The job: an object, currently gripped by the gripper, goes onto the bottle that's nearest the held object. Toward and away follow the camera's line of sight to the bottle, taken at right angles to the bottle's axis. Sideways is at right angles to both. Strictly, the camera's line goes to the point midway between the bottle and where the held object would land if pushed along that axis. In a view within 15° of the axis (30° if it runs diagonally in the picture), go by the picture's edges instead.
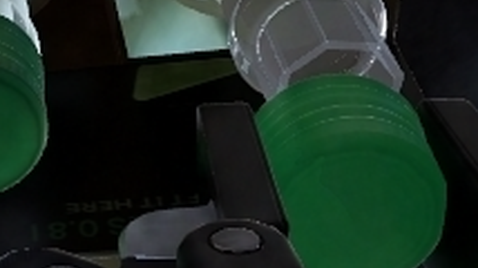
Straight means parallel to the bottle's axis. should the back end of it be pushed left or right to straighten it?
right
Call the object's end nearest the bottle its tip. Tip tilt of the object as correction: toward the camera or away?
As correction, the tip should be tilted 8° toward the camera.
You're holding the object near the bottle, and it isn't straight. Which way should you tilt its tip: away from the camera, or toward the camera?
toward
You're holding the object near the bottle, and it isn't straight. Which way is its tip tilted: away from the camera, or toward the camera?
away
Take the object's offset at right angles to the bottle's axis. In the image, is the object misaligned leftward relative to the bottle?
Yes
